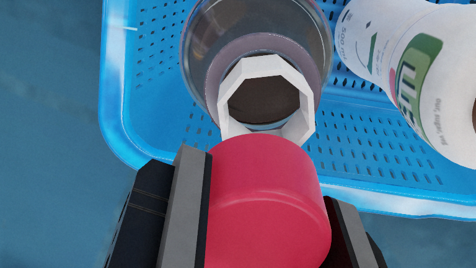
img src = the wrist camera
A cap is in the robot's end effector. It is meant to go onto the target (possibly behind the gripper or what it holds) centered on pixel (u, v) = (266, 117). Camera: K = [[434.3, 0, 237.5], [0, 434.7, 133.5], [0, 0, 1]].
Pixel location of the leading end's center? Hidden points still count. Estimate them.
[255, 185]
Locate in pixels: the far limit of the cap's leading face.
[261, 229]
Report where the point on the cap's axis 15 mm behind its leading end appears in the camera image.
[258, 229]
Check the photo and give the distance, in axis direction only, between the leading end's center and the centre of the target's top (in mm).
5.7
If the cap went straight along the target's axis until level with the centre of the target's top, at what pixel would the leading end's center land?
[254, 174]
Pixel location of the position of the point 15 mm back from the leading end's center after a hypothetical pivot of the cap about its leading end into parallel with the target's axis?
[257, 218]
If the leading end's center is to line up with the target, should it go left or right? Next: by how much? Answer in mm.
4.6 mm right
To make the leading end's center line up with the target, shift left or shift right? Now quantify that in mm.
4.6 mm right
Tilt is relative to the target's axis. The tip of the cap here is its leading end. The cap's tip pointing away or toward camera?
toward
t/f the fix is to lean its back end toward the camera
true
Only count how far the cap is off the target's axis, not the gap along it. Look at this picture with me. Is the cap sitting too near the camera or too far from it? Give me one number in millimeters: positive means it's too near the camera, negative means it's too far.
-14.9 mm
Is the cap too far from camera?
Yes
